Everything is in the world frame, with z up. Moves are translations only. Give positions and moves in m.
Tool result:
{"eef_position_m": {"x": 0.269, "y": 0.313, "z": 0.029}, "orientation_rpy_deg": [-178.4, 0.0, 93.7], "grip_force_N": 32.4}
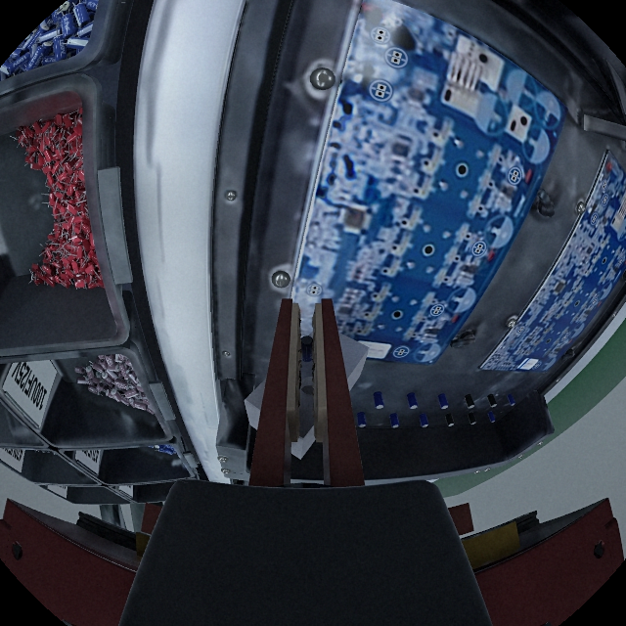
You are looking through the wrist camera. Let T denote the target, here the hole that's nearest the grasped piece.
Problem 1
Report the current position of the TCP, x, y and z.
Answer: {"x": 0.269, "y": 0.313, "z": 0.029}
